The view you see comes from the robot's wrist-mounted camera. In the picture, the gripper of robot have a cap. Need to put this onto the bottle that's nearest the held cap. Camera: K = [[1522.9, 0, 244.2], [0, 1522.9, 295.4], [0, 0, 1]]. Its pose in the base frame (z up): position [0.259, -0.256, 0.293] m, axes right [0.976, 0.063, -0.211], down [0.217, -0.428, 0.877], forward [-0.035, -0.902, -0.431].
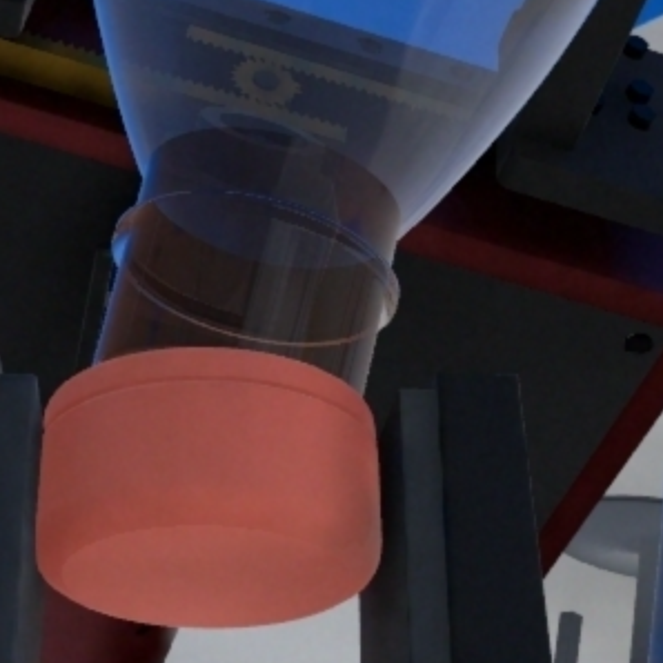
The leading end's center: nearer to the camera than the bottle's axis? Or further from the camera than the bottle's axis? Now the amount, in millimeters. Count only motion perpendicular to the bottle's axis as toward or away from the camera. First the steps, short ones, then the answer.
Leading end at [209, 421], bottle at [222, 403]
Gap along the axis ≈ 3.8 mm
Pushed straight on, it lands at [218, 383]
Its miss has a component of 19.0 px nearer to the camera
Scale that way ≈ 4.02 px/mm
Offset = 19.0 / 4.02 = 4.7 mm
Answer: nearer, 4.7 mm
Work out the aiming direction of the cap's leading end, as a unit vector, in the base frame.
[-0.19, -0.09, -0.98]
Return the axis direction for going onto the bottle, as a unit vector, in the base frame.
[0.00, 0.00, -1.00]
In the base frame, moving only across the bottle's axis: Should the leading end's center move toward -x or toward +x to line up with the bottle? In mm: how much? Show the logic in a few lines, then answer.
Move to the right ≈ 0.8 mm, along [1.00, -0.04, 0.00]
Move further from the camera ≈ 4.7 mm, along [-0.04, -1.00, 0.00]
x: 0.8 × 1.0 + 4.7 × -0.04 = 0.6 mm
Answer: +x, 0.6 mm
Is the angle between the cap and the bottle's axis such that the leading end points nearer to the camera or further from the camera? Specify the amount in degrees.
further, 6°
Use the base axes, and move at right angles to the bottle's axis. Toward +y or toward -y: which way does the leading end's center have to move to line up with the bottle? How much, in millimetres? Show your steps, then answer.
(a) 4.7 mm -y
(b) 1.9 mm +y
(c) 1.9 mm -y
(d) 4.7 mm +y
Move to the right ≈ 0.8 mm, along [1.00, -0.04, 0.00]
Move further from the camera ≈ 4.7 mm, along [-0.04, -1.00, 0.00]
y: 0.8 × -0.04 + 4.7 × -1.0 = -4.7 mm
Answer: a
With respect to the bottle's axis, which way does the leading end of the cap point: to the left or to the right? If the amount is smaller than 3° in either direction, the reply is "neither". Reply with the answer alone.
left
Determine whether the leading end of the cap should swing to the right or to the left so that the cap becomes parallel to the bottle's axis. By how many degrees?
right, 11°
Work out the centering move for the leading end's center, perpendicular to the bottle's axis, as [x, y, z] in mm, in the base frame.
[0.6, -4.8, 0.0]
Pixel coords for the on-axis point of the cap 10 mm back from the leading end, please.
[207, 525]
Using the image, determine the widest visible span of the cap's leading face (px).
329 px
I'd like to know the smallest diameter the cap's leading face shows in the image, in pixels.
146 px
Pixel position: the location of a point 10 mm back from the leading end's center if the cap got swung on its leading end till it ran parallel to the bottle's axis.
[184, 526]
